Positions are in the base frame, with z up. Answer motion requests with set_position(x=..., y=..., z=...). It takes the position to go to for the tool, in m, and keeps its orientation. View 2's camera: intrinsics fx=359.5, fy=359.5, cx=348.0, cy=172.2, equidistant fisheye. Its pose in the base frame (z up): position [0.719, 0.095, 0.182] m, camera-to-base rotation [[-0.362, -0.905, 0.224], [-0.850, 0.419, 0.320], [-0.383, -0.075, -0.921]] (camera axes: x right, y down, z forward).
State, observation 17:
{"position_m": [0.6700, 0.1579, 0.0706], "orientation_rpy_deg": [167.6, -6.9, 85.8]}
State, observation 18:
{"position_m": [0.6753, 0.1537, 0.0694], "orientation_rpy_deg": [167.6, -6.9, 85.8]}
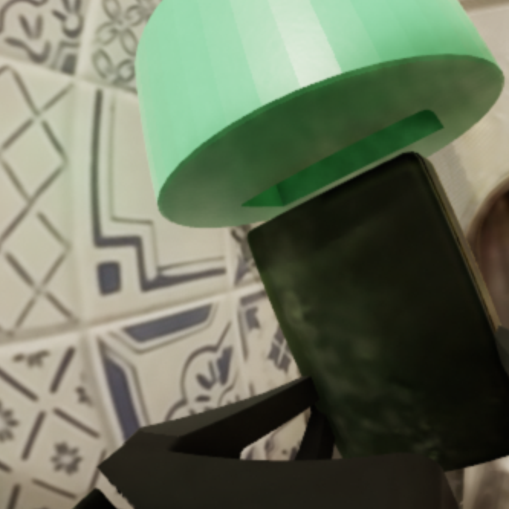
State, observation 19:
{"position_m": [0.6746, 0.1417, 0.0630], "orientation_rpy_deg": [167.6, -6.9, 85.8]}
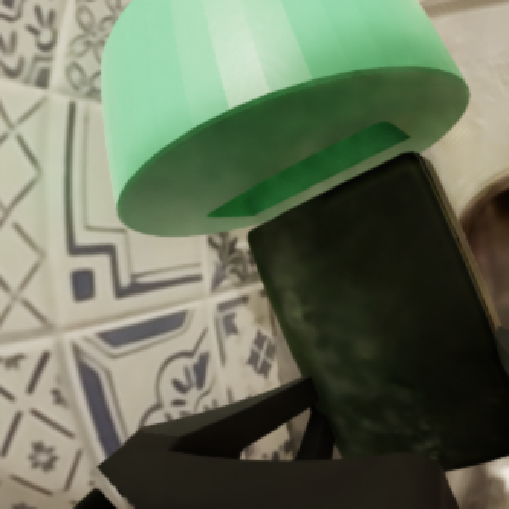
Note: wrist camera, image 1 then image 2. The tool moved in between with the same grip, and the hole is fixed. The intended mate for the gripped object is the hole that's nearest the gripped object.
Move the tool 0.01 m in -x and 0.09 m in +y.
set_position(x=0.6646, y=0.2317, z=0.0630)
